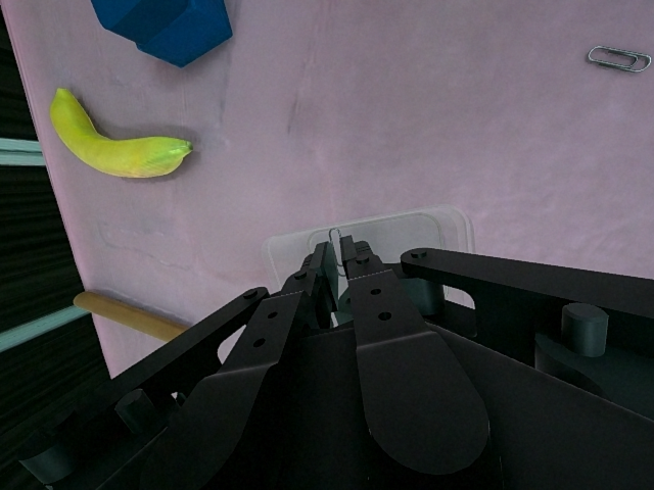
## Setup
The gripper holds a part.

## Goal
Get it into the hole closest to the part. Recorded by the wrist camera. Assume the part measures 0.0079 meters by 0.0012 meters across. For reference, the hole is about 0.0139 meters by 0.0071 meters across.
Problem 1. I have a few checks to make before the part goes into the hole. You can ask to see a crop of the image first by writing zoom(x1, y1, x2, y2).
zoom(300, 200, 420, 320)
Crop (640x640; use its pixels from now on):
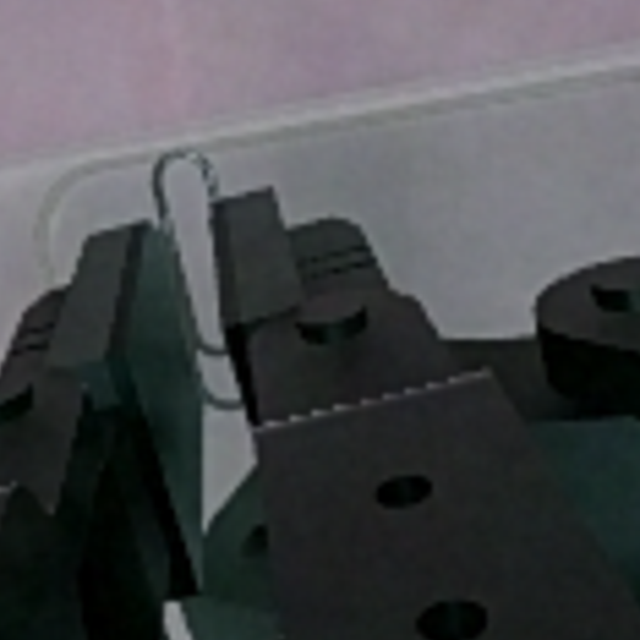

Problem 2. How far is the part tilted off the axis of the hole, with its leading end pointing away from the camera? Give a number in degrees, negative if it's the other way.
-12

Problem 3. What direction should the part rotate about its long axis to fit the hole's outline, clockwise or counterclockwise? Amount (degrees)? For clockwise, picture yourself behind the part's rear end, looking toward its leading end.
Unclear from this view: probably between 40° clockwise and 5° clockwise. A closer look or another angle would help.

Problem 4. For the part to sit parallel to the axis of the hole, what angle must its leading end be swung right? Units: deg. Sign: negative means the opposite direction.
4

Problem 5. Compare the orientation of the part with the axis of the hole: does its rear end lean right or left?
Right

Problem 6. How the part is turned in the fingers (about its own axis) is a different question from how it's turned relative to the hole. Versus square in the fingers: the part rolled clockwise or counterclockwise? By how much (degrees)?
Unclear from this view: probably between 4° counterclockwise and 38° counterclockwise. I'd look again from closer, or from another side.

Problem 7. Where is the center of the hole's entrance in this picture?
[301, 534]

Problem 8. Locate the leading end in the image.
[238, 410]

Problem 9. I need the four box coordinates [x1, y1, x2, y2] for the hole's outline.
[241, 511, 363, 557]

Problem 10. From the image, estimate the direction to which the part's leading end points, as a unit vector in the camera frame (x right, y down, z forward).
[0.25, 0.97, -0.01]

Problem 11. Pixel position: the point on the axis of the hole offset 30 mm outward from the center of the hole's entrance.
[216, 283]

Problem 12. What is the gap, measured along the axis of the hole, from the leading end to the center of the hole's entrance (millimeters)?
16.5

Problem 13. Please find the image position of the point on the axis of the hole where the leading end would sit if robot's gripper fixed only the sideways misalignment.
[255, 398]

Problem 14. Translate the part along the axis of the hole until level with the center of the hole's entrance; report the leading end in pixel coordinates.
[285, 546]
